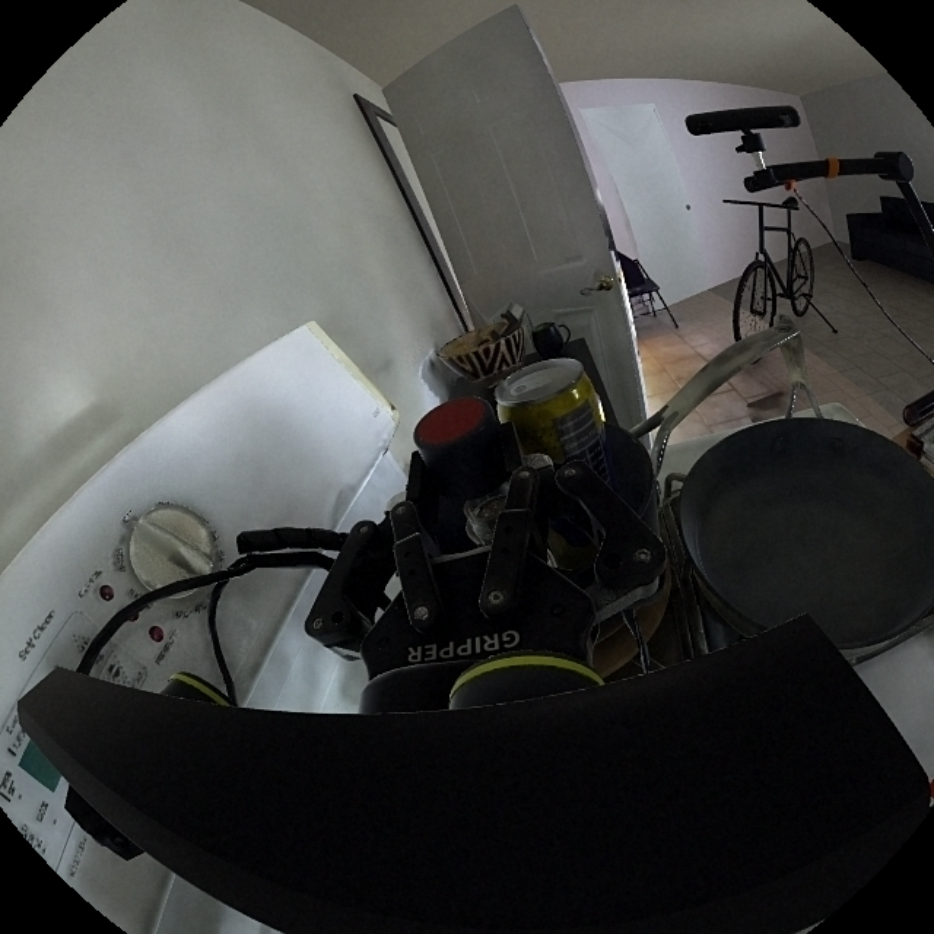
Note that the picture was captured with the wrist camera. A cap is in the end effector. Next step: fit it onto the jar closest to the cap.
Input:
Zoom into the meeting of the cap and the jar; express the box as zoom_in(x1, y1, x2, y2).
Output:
zoom_in(390, 380, 590, 580)
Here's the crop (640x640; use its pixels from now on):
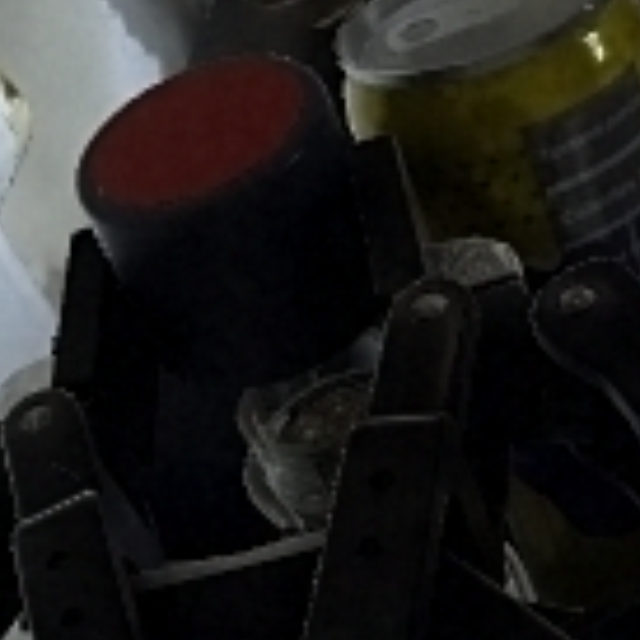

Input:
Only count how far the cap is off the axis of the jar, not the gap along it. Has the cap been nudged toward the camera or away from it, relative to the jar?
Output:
Toward it

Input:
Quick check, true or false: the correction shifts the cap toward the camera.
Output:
False

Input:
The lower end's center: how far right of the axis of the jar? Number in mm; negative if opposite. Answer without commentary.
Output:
-1

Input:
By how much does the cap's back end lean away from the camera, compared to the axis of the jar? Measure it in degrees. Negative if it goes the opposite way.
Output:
-9

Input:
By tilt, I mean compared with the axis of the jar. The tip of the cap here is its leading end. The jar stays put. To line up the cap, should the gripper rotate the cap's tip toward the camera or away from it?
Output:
Rotate the tip 9° toward the camera.
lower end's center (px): [271, 289]
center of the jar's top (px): [323, 387]
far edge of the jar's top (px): [301, 341]
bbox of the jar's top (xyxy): [236, 327, 412, 453]
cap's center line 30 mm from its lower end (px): [204, 148]
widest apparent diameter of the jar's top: 189 px
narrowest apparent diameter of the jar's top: 107 px
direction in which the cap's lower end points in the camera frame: [0.35, 0.71, 0.61]
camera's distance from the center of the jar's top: 22.4 cm
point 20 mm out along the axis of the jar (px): [281, 299]
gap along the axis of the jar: 24 mm
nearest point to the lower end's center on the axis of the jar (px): [271, 280]
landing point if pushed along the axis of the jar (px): [323, 398]
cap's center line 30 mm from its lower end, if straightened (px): [197, 137]
